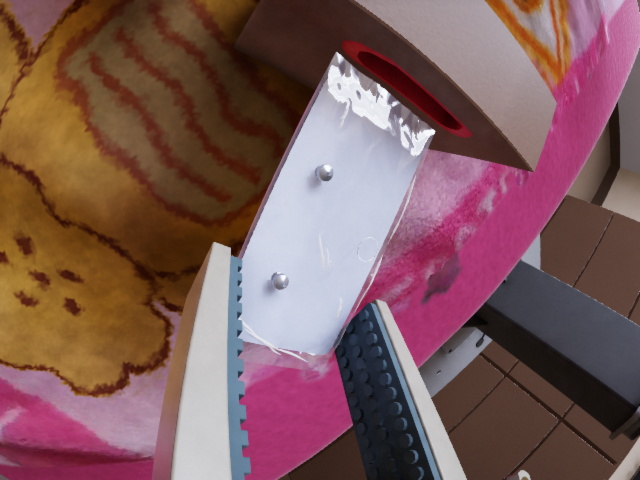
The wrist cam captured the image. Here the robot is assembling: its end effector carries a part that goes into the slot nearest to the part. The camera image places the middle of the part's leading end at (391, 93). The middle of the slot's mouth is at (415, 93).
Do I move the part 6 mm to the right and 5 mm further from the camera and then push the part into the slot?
Not yet. Tilt the part's tail end 5.9 degrees further from the camera, pivoting on its leading end. Then make that move, and slide it straight in.
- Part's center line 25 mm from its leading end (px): (353, 176)
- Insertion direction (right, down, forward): [0.42, -0.89, -0.17]
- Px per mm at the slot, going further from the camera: 1.3
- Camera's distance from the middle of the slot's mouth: 9.3 cm
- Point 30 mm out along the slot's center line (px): (371, 187)
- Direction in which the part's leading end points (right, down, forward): [0.42, -0.90, -0.07]
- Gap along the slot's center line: 5 mm
